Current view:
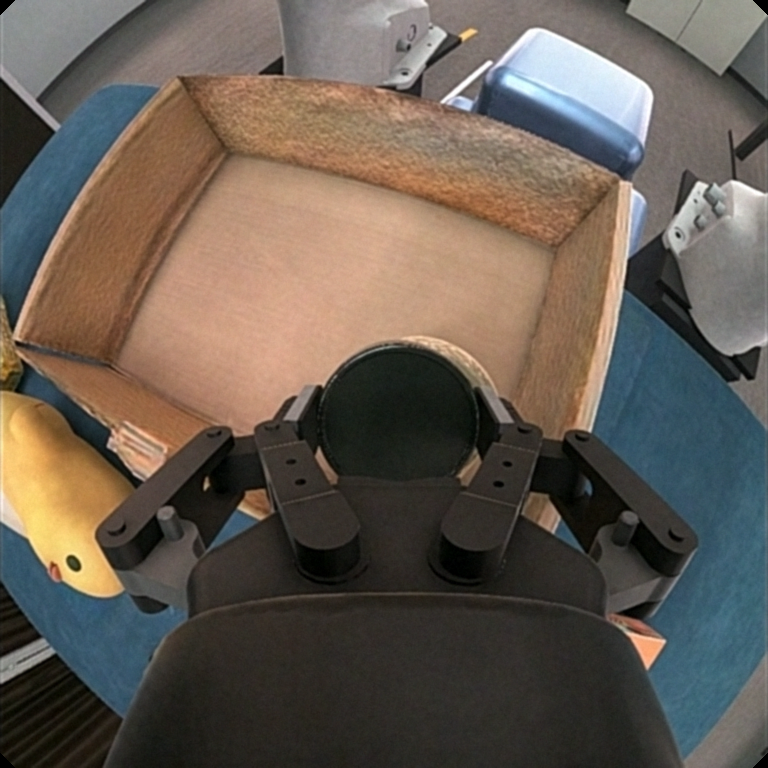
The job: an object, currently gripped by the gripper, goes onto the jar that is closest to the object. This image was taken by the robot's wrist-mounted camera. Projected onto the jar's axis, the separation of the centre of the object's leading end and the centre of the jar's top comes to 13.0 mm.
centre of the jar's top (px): [430, 412]
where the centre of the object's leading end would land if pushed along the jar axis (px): [397, 416]
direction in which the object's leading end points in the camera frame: [0.02, -0.21, 0.98]

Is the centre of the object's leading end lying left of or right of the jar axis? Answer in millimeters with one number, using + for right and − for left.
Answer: -15.5

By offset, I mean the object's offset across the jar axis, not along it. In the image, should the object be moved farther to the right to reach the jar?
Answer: Yes
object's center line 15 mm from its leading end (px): [398, 426]
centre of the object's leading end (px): [397, 415]

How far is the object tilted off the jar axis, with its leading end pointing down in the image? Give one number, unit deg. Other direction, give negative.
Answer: -19

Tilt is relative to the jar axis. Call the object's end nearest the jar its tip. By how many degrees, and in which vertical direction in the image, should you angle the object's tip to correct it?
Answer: 19° down
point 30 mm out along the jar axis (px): [437, 407]
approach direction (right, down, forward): [0.03, 0.13, 0.99]
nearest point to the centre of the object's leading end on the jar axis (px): [433, 410]
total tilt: 19°
